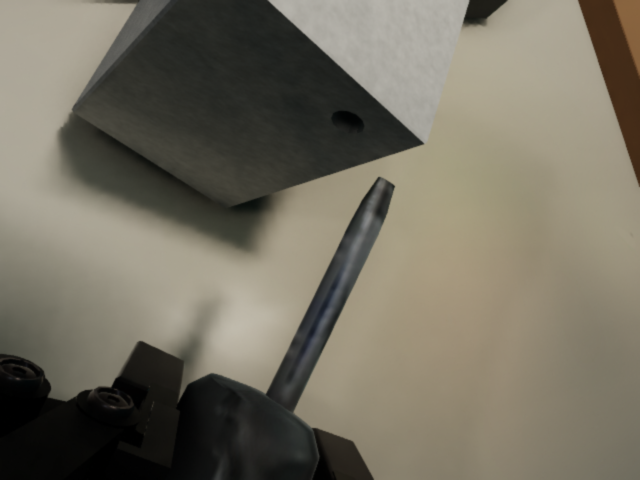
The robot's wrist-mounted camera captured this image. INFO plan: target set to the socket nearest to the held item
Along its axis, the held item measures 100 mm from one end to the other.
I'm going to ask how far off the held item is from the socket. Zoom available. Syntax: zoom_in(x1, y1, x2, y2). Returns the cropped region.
zoom_in(250, 100, 580, 430)
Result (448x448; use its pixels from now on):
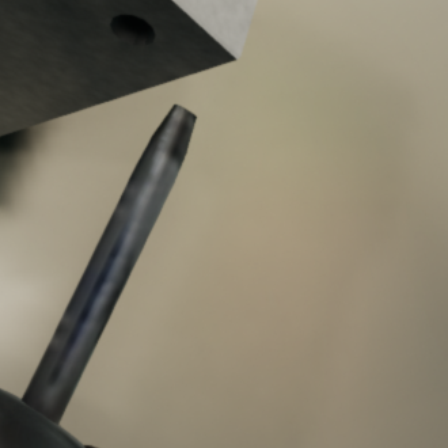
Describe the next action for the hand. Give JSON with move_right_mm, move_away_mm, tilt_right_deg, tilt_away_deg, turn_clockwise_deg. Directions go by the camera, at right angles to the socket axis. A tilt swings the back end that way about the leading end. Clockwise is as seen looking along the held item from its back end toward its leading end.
{"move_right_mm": -9.8, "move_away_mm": 3.7, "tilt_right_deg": 7, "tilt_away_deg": -12, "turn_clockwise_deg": 0}
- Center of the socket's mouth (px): [132, 30]
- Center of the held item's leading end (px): [185, 110]
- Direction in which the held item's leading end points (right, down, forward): [0.45, -0.88, 0.17]
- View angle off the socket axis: 55.4 degrees
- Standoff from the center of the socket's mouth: 11 mm
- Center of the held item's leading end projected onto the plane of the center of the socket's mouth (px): [209, 39]
